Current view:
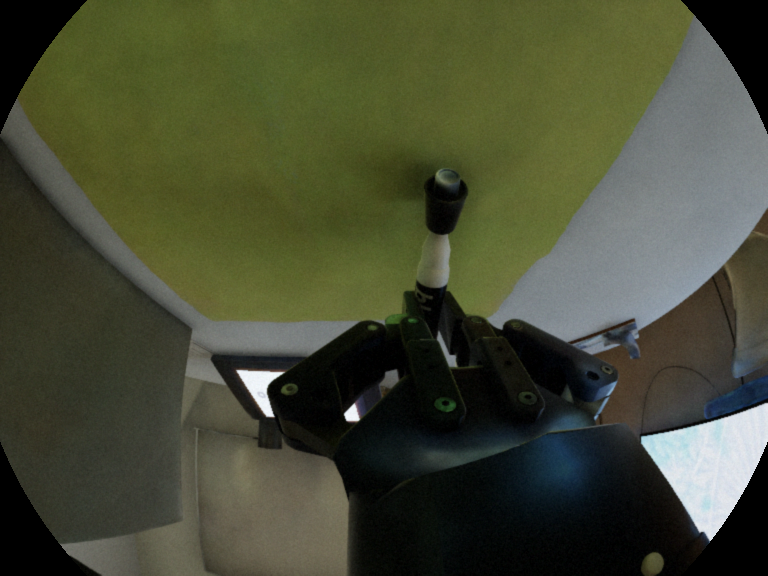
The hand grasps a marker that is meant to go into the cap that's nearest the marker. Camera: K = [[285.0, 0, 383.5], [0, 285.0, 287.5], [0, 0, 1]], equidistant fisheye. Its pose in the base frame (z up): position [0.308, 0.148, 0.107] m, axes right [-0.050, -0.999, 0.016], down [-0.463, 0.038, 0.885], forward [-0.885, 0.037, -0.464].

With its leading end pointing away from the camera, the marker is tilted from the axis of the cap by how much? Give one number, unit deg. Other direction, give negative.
27.6
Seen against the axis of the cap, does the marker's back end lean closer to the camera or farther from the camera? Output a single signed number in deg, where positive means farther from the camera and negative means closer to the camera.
-27.6
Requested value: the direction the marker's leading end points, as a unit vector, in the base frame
[0.89, -0.08, -0.45]
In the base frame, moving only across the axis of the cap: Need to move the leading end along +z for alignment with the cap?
no
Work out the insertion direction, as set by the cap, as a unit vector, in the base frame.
[1.00, 0.00, 0.02]
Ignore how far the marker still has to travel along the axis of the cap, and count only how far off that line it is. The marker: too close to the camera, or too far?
Too close
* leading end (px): (438, 230)
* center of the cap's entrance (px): (440, 222)
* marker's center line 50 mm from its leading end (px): (427, 309)
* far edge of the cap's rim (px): (442, 211)
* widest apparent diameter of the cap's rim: 30 px
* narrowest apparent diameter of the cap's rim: 23 px
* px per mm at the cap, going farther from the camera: 1.6
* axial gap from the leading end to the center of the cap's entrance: 3.5 mm
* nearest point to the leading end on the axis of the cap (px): (439, 227)
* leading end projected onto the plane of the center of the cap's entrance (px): (439, 226)
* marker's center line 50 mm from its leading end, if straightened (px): (429, 279)
